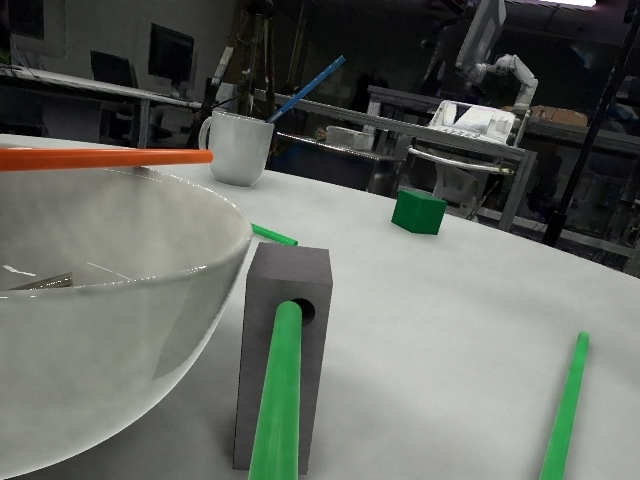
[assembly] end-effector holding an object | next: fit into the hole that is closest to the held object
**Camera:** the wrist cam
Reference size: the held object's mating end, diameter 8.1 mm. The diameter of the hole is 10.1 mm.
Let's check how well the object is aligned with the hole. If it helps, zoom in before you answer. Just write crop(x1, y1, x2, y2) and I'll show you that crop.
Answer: crop(250, 280, 350, 380)
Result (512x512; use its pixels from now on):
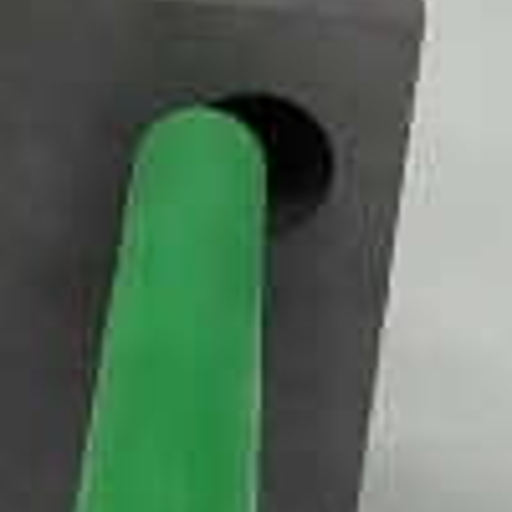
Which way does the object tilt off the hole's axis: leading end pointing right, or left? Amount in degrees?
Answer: 0°
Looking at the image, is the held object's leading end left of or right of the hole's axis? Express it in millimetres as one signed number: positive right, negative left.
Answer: -3.3
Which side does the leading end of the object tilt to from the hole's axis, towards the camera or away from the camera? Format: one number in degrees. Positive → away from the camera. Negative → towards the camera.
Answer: 3
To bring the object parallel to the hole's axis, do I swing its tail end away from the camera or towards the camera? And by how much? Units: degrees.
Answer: 3° away
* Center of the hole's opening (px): (253, 167)
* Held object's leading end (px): (199, 168)
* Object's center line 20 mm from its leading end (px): (185, 324)
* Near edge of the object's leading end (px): (204, 107)
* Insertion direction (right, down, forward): [-0.02, -0.29, 0.96]
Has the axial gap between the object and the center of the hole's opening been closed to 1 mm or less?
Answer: Yes
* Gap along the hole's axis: 0.5 mm
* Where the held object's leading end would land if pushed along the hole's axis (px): (200, 164)
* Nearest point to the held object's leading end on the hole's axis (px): (252, 171)
